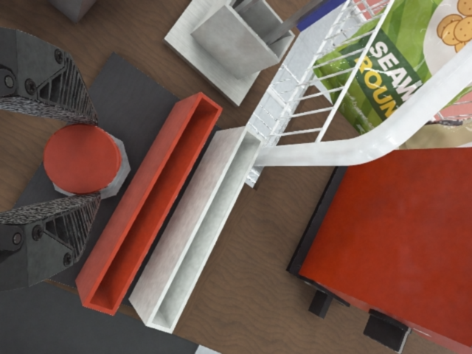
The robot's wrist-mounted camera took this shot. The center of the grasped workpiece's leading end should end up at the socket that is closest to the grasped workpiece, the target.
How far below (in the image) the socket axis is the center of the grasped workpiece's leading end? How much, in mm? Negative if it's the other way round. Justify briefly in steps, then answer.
Leading end at (96, 158), socket at (90, 164)
Gap along the axis ≈ 30.8 mm
Pushed straight in, it lands at (90, 159)
Its miss has a component of 5.3 px up in the image
Scale that way ≈ 1.35 px/mm
Offset = 5.3 / 1.35 = 3.9 mm
Answer: -3.9
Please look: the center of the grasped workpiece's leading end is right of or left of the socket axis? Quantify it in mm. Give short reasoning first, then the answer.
Leading end at (96, 158), socket at (90, 164)
Gap along the axis ≈ 30.8 mm
Pushed straight in, it lands at (90, 159)
Its miss has a component of 0.6 px left
Scale that way ≈ 1.47 px/mm
Offset = 0.6 / 1.47 = 0.4 mm
Answer: left, 0.4 mm
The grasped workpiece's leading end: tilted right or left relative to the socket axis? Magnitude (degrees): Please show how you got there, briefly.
Leading end at (96, 158)
30 mm back along its center line: (83, 159)
If it were straight, that would be at (103, 158)
The difference has a component of 19.9 px left
At about 1.88 px/mm, that's 19.9 / 1.88 = 10.6 mm
Its back end leans asin(10.6 / 30) = 21° that way, so its leading end points right
Answer: right, 21°
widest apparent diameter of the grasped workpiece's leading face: 52 px
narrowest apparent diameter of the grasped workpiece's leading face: 49 px
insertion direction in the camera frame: [-0.51, -0.04, 0.86]
